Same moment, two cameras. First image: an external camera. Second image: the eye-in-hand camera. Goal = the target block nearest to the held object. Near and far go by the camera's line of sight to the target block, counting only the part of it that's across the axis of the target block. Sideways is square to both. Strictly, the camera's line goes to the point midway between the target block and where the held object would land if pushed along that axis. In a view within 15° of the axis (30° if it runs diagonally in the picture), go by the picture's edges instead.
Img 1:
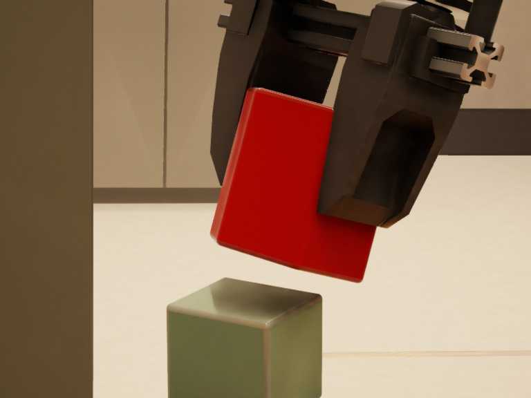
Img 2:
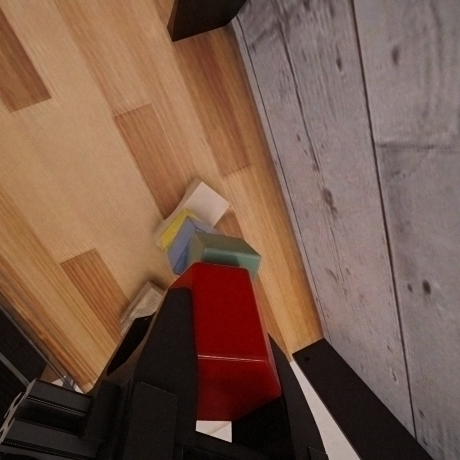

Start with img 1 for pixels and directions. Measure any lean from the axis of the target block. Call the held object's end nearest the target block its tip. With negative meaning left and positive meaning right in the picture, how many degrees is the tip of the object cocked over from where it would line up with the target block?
-14°

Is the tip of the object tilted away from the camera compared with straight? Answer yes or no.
no

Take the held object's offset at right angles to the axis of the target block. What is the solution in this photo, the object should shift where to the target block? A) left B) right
A

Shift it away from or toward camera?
Away
